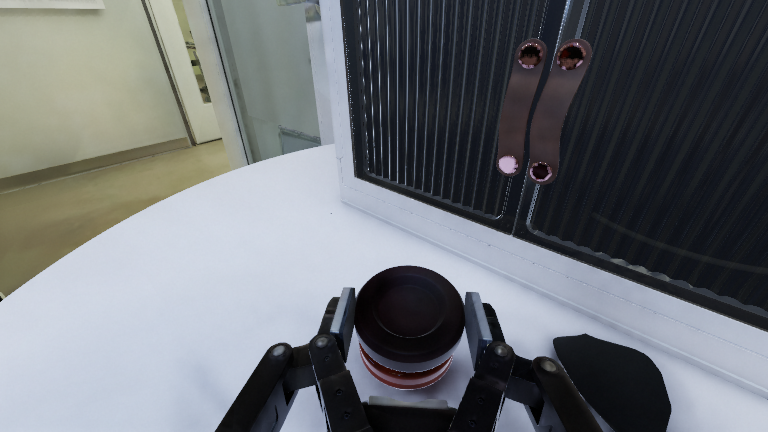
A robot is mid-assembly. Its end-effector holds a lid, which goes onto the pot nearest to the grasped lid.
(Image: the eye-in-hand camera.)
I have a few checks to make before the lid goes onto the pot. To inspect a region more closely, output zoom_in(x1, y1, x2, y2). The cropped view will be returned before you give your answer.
zoom_in(290, 212, 510, 432)
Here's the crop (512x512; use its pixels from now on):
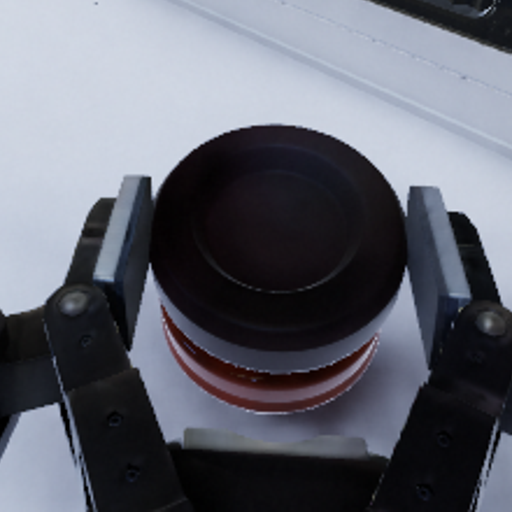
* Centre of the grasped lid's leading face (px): (275, 251)
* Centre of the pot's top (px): (270, 275)
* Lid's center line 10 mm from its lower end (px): (275, 228)
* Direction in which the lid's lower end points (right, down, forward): [0.04, 0.79, 0.61]
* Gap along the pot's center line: 18.7 mm
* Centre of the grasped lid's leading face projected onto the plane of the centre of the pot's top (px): (274, 296)
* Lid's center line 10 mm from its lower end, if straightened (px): (276, 225)
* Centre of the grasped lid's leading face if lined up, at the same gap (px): (272, 231)

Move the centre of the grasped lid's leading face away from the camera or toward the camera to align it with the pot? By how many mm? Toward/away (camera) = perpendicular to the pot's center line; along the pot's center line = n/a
6.9 mm away

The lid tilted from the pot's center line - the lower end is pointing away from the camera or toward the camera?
Away

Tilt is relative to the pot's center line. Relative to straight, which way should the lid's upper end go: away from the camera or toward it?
Its upper end should go away from the camera.

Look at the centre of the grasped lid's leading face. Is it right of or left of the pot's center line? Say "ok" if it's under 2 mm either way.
ok

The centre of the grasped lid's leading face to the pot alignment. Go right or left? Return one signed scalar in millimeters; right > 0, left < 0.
-1.0

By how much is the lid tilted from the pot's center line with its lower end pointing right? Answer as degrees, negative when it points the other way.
0.5
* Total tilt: 6.4°
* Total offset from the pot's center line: 7.0 mm
